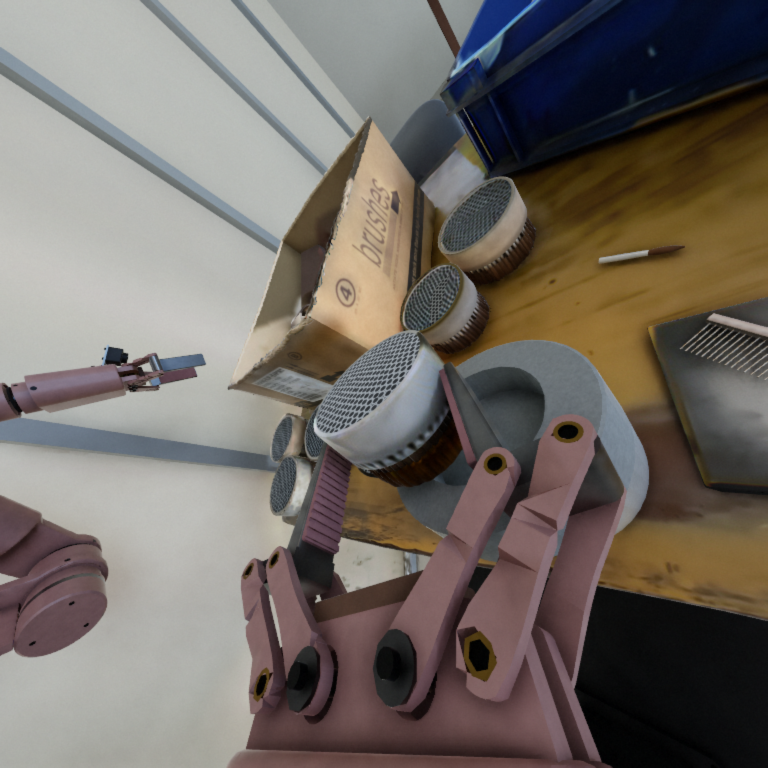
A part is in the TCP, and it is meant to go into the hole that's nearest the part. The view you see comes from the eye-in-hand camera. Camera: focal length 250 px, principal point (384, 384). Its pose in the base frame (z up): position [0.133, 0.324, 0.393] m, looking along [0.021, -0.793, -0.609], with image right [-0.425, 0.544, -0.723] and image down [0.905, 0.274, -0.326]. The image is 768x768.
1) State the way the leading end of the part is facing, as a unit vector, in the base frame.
[0.34, 0.20, -0.92]
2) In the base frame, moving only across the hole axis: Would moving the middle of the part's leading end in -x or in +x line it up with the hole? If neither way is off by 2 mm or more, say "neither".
-x
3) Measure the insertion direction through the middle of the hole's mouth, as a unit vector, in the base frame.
[0.27, 0.29, -0.92]
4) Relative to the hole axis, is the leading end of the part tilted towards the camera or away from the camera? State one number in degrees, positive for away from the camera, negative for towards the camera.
4
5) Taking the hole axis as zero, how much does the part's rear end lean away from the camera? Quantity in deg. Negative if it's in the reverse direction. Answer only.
-4
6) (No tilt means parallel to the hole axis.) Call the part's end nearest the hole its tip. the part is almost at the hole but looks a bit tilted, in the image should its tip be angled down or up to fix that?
its tip should be angled up.
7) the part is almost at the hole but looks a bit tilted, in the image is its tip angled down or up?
its tip is angled down.
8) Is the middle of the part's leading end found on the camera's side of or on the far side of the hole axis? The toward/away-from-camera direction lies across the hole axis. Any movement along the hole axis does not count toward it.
Far side
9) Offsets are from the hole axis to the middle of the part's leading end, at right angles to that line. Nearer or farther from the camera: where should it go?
nearer
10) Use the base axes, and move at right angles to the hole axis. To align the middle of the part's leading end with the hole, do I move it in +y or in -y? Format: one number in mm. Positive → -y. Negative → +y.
-25.0
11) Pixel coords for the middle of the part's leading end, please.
(420, 435)
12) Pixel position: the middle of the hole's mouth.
(470, 419)
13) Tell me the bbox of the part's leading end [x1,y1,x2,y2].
[377, 393, 472, 488]
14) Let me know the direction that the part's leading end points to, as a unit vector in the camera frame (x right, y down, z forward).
[0.63, 0.67, 0.40]
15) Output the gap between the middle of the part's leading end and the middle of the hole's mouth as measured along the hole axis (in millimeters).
4.8
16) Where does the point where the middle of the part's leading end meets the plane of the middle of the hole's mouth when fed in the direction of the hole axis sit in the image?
(424, 439)
